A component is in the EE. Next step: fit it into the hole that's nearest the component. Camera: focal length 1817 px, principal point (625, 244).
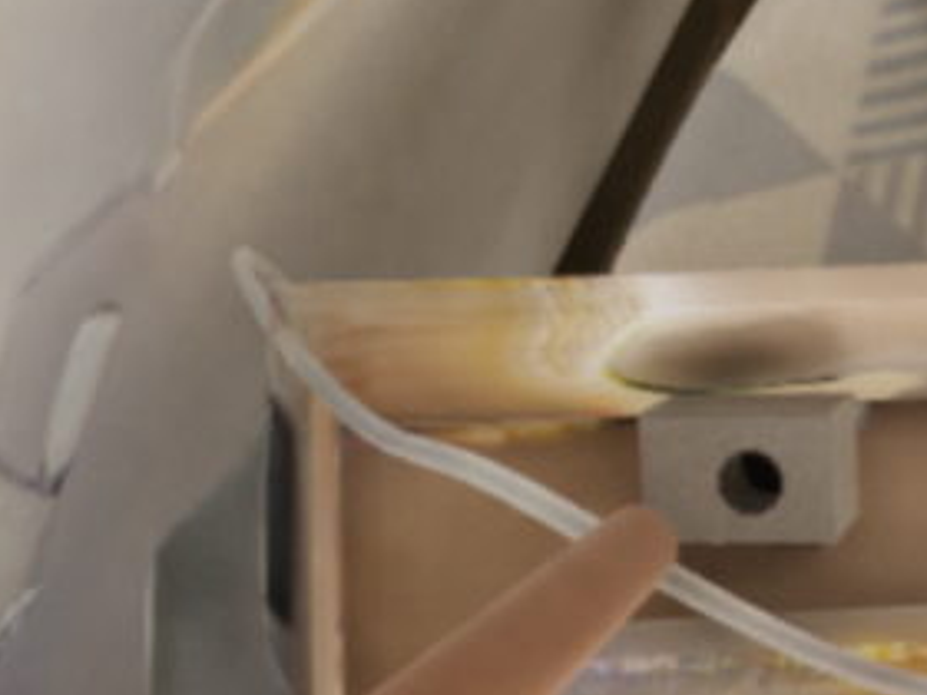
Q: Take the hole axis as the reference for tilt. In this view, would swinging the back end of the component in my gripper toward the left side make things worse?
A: No

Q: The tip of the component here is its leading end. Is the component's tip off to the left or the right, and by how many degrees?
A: The left, 5.7°

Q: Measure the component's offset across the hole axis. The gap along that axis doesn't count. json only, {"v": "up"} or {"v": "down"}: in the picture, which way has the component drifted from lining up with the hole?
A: {"v": "up"}

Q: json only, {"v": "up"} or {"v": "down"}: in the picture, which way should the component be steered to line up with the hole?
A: {"v": "down"}

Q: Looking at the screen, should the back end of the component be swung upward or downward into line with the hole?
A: downward
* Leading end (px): (637, 545)
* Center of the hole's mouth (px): (749, 482)
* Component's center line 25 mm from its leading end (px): (594, 585)
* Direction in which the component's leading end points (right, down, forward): [0.18, 0.00, 0.98]
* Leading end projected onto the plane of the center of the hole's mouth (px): (783, 429)
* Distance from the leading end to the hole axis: 10 mm
